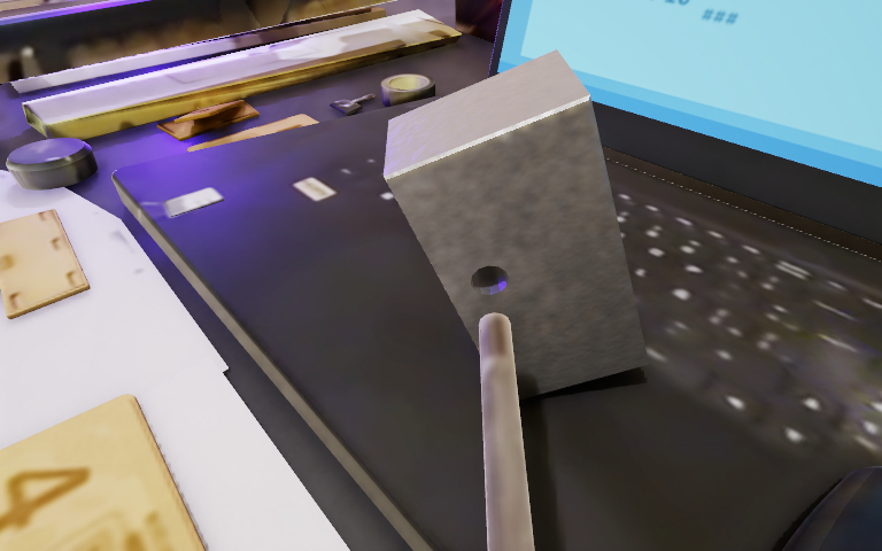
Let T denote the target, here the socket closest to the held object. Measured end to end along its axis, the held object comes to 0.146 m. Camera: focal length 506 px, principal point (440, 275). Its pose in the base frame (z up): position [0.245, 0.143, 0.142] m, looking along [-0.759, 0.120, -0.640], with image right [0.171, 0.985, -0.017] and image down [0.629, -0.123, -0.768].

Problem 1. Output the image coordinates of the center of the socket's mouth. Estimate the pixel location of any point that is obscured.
(489, 280)
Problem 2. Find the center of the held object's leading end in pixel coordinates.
(494, 323)
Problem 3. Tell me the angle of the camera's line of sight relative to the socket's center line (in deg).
41 degrees
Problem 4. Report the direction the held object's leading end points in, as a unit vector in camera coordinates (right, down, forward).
[0.03, -0.64, 0.76]
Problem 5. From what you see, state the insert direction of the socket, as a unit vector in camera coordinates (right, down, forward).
[-0.04, -0.64, 0.77]
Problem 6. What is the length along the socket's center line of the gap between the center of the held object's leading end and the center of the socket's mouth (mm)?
17 mm
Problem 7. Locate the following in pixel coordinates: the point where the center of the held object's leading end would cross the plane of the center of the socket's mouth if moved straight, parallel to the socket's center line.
(487, 280)
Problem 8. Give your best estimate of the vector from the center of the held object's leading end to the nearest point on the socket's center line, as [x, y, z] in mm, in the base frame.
[0.1, 0.7, 0.0]
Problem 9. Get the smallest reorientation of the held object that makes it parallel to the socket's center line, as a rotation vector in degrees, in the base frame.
[0, 0, 4]
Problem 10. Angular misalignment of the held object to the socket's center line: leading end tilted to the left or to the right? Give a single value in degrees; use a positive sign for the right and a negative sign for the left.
4
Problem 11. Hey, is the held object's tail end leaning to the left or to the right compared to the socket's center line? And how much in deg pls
left, 4 degrees
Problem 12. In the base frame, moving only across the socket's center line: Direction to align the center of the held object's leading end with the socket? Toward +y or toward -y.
+y
